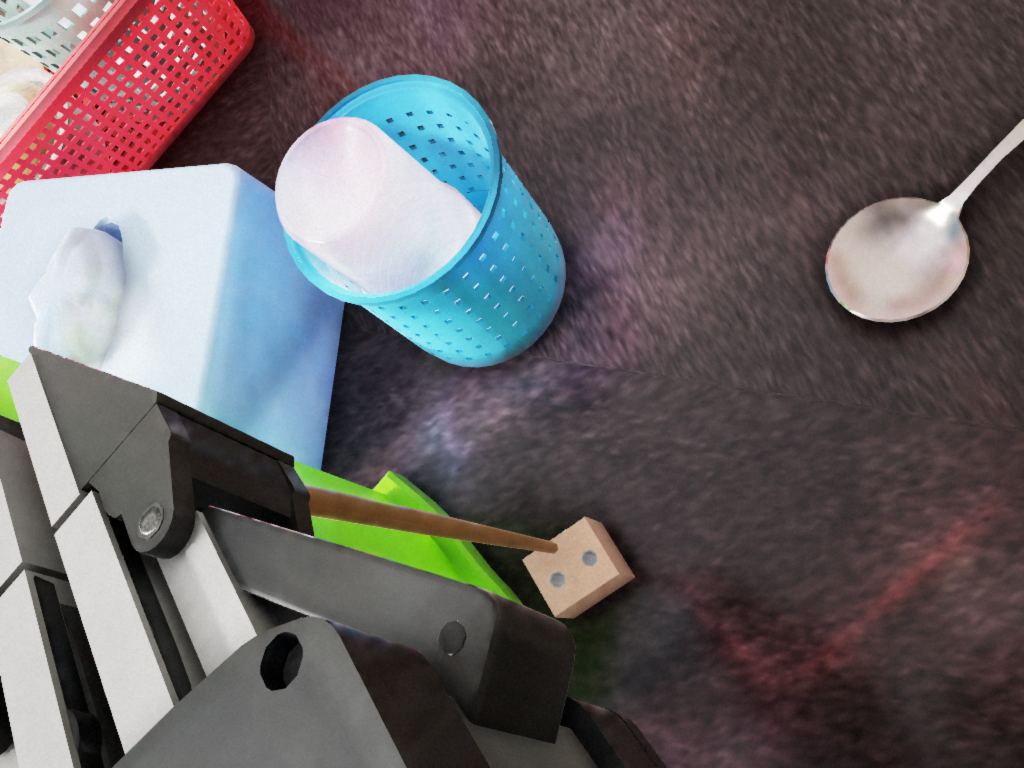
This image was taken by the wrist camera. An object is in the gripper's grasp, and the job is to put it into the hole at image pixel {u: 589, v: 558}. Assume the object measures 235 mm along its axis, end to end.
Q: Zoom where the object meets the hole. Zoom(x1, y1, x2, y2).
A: zoom(500, 490, 610, 600)
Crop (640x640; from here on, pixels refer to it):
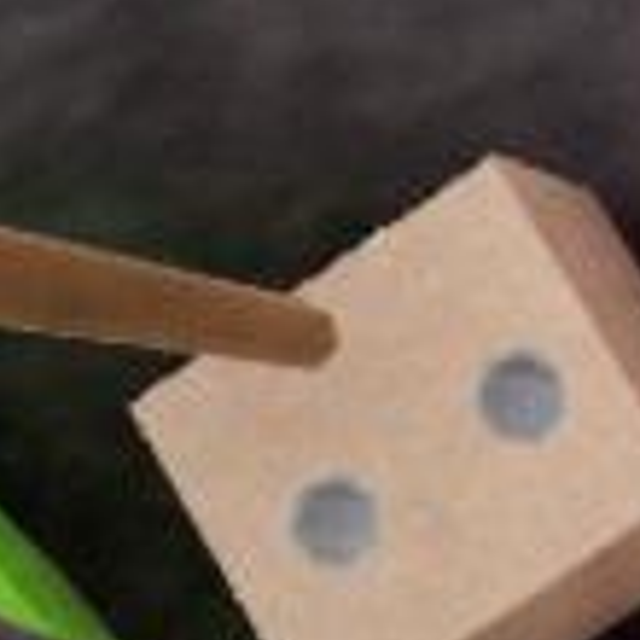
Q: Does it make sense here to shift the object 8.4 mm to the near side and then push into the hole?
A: Yes. It's already straight, so go ahead.
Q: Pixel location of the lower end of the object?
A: [305, 337]
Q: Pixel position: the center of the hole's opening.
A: [520, 397]
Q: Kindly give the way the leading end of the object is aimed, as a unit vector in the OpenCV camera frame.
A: [0.37, 0.22, 0.90]
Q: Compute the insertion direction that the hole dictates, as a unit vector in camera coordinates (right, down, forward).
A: [0.36, 0.23, 0.90]
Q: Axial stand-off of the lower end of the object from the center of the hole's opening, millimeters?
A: 21.1 mm
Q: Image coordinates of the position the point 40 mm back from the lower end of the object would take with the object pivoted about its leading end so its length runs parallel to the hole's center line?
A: [82, 280]
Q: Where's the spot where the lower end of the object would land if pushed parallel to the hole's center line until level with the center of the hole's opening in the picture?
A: [406, 362]
